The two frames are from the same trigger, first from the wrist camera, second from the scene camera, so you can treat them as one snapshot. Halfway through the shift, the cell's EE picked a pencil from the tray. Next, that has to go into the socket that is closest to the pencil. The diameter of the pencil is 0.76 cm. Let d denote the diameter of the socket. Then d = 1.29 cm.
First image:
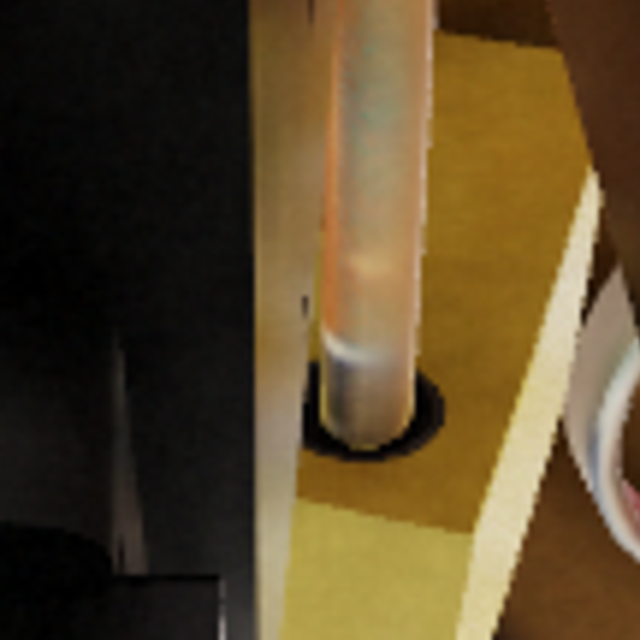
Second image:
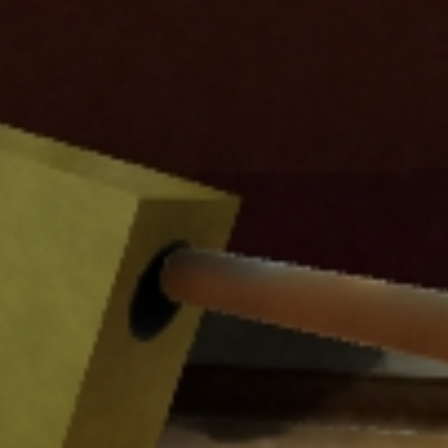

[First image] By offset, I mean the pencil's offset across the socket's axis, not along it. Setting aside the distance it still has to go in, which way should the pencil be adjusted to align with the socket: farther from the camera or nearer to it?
Farther
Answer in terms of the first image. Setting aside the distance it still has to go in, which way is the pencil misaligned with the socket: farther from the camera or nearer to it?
Nearer
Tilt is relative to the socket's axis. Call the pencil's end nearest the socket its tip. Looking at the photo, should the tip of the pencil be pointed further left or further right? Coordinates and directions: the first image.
It should be pointed further left.
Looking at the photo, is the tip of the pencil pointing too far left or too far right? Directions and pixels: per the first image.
It's pointing too far right.
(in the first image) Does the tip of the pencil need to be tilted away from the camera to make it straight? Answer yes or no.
no
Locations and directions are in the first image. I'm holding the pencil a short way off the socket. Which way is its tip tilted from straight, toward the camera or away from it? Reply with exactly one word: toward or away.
away
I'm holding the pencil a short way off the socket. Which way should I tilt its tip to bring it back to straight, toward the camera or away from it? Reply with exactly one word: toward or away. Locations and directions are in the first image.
toward
